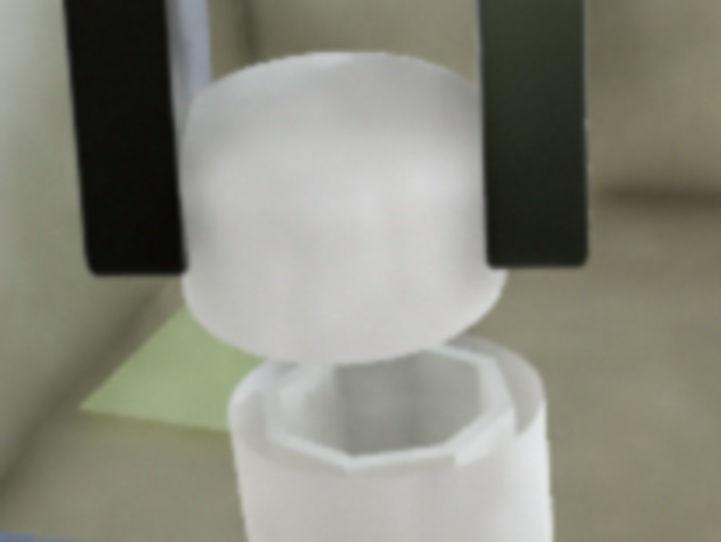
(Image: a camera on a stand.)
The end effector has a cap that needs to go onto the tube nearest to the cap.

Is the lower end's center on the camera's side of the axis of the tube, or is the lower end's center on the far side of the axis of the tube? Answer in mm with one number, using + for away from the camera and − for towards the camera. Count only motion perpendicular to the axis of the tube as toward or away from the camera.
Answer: 6
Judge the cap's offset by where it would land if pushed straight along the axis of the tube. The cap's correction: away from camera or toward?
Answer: Toward the camera.
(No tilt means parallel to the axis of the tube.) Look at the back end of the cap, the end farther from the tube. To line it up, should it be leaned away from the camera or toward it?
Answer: Away
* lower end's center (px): (343, 274)
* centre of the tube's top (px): (384, 397)
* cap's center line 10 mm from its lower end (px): (333, 162)
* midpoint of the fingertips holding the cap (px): (338, 248)
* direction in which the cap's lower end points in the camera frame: [0.10, 0.84, 0.54]
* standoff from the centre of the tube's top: 8 mm
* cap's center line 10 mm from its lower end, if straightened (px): (331, 154)
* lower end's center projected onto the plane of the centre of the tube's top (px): (352, 361)
